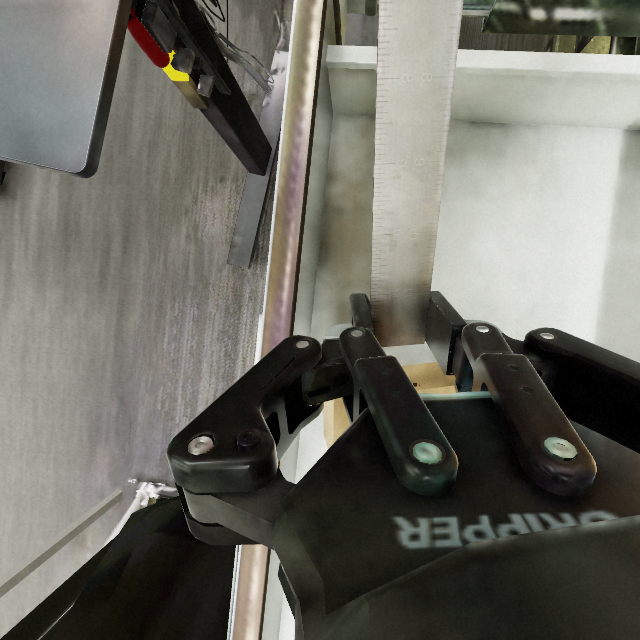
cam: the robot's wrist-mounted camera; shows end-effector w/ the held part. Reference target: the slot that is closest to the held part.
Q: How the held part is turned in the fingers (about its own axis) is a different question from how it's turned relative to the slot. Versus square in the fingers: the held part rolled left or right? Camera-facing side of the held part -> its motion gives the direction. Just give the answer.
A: right
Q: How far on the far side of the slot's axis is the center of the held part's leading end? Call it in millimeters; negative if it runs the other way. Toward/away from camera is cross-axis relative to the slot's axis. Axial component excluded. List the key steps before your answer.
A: Leading end at [396, 345], slot at [393, 387]
Gap along the axis ≈ 29.7 mm
Pushed straight in, it lands at [392, 399]
Its miss has a component of 12.2 px closer to the camera
Scale that way ≈ 1.13 px/mm
Offset = 12.2 / 1.13 = 10.8 mm
So: -10.8
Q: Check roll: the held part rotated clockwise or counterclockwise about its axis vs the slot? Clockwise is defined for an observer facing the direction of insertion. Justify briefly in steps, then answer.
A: Across its leading end, its midline runs from [368, 347] to [424, 343]
Matched to the slot, that would run from [369, 349] to [423, 341]
So it's rolled about 6° clockwise
So: clockwise
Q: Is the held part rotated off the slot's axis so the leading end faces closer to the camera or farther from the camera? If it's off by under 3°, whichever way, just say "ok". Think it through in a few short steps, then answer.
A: If it were straight, the held part would be seen about 63° from end-on
It's seen about 59° from end-on
Its tail end leans 63 - 59 = 4° closer to the camera, so its leading end points farther from the camera
So: farther
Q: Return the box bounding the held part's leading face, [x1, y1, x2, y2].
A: [368, 342, 424, 348]
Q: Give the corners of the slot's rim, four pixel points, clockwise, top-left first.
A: [366, 388], [417, 382], [420, 386], [368, 392]
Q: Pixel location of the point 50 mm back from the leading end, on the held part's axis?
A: [404, 237]
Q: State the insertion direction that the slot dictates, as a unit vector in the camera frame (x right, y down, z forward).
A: [0.01, 0.92, 0.39]
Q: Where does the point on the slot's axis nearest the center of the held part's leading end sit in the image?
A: [397, 335]
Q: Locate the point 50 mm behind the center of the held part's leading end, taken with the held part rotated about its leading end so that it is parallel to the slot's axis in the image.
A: [405, 235]
